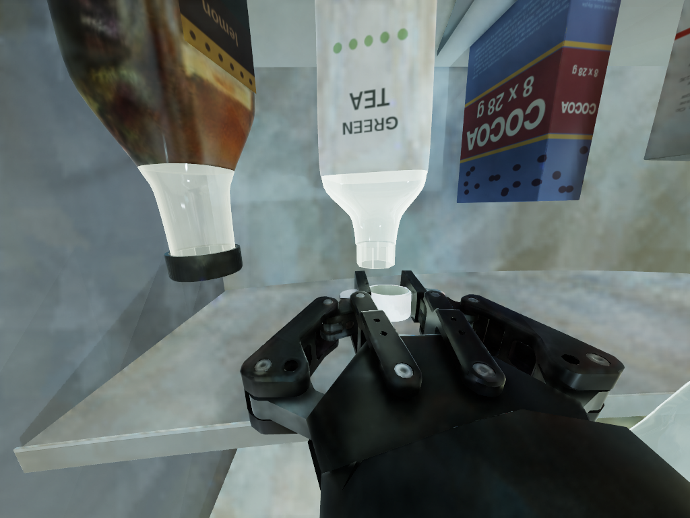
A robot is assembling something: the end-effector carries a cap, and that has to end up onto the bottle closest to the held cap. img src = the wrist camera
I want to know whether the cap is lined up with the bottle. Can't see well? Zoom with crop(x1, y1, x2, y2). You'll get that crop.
crop(320, 230, 440, 350)
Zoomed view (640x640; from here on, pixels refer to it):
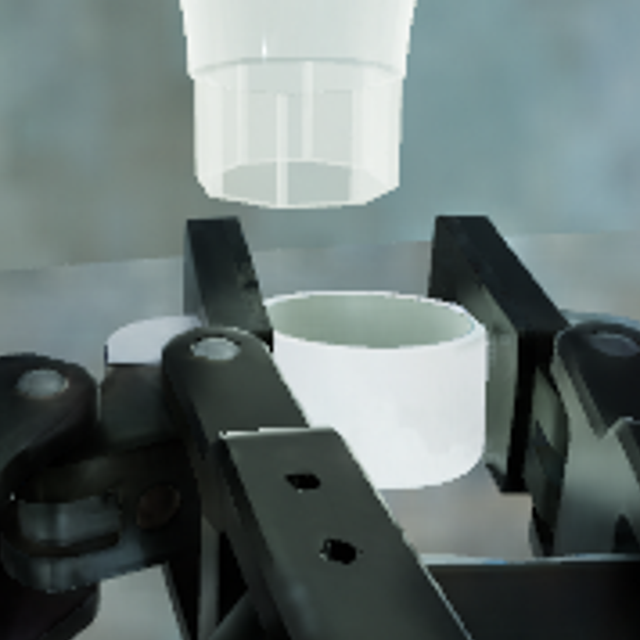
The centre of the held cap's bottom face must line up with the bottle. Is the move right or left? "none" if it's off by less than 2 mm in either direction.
left
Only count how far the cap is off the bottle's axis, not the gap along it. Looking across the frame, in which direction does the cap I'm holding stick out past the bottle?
To the right.
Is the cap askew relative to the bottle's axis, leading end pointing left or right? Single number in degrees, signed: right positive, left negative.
0
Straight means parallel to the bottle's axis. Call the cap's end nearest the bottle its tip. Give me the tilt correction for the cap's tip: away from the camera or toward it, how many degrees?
Toward the camera, 7°
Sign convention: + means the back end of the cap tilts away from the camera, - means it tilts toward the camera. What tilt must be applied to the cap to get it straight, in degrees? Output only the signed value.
+7
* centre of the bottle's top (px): (295, 181)
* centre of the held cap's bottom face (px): (363, 318)
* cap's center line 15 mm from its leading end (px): (361, 432)
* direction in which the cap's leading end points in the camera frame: [-0.01, -0.99, -0.12]
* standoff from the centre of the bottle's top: 18 mm
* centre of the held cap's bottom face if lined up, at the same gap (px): (293, 314)
